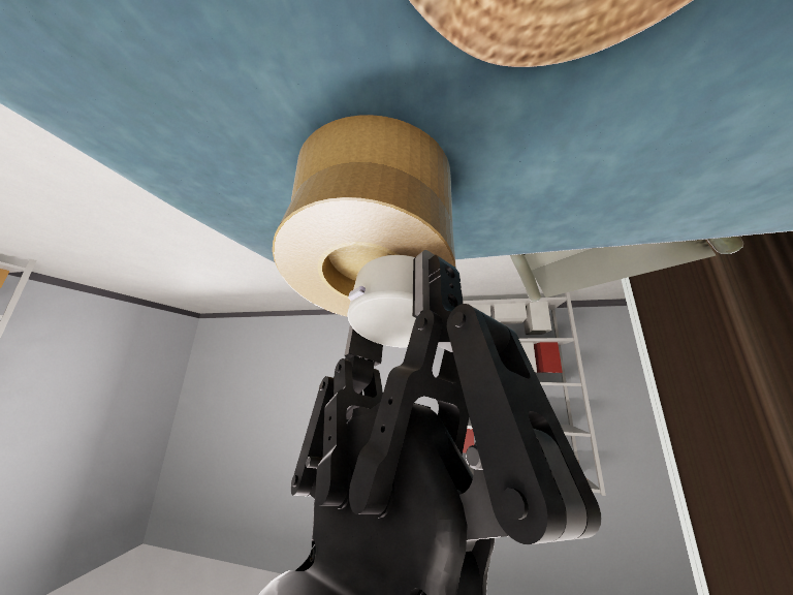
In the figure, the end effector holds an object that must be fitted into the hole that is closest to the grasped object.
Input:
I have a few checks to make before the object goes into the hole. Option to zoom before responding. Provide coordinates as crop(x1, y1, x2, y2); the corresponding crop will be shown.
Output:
crop(290, 180, 580, 470)
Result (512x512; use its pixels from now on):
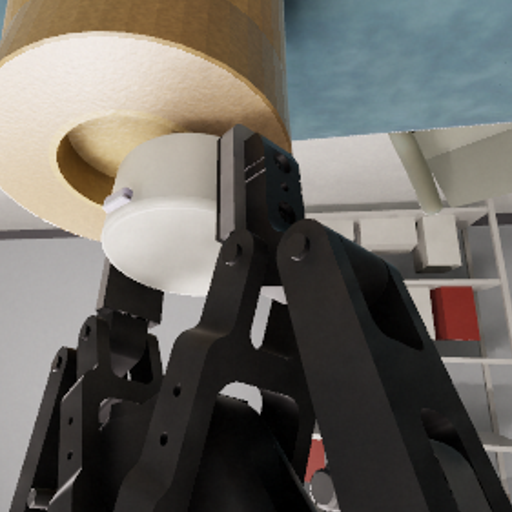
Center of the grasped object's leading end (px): (195, 190)
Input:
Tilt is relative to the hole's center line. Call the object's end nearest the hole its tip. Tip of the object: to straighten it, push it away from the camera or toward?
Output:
Toward
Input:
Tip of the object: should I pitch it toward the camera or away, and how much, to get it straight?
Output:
Toward, 2°
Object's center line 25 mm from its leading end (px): (188, 252)
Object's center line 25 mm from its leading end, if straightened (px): (190, 254)
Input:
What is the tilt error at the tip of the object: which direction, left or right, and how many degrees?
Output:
Right, 2°
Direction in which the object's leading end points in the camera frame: [0.10, -0.79, 0.60]
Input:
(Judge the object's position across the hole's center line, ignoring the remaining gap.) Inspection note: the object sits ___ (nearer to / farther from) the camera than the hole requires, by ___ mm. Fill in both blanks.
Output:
Nearer to, 7.6 mm
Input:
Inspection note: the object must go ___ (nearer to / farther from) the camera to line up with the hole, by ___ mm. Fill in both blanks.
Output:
Farther from, 7.6 mm
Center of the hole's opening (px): (132, 171)
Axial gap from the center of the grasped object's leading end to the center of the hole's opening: 10.6 mm
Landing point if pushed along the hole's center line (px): (197, 166)
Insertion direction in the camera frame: [0.07, -0.82, 0.57]
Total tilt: 3 degrees
